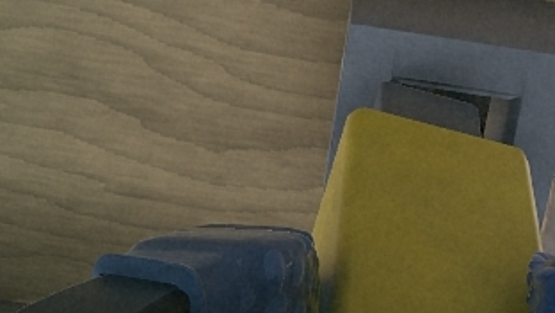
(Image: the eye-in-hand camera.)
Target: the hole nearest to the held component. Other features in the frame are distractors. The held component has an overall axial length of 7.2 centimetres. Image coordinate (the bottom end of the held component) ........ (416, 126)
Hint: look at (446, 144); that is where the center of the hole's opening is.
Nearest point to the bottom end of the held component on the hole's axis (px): (446, 147)
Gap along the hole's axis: 0.6 mm
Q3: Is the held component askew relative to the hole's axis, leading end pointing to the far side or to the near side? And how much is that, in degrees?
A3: 0 degrees
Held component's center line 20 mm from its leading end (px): (416, 208)
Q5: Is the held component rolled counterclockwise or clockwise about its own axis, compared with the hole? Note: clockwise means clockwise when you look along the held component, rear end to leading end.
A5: Clockwise
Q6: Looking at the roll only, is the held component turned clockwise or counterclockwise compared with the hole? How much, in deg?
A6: 7 degrees clockwise
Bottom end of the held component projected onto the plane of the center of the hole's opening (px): (416, 124)
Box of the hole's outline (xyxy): [376, 80, 518, 206]
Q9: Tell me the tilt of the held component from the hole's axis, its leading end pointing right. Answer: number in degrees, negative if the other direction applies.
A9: 0
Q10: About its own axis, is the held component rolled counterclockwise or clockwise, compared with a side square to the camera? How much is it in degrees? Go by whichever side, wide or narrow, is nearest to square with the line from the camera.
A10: 17 degrees clockwise
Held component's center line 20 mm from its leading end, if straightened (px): (415, 207)
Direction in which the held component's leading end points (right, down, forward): [-0.03, -0.43, 0.90]
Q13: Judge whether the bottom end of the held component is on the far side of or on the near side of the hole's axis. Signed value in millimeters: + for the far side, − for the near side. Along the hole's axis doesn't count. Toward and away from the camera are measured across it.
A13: -2.9
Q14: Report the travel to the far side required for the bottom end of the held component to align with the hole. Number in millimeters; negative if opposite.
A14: 2.9
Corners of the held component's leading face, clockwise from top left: (385, 75), (471, 99), (445, 175), (361, 153)
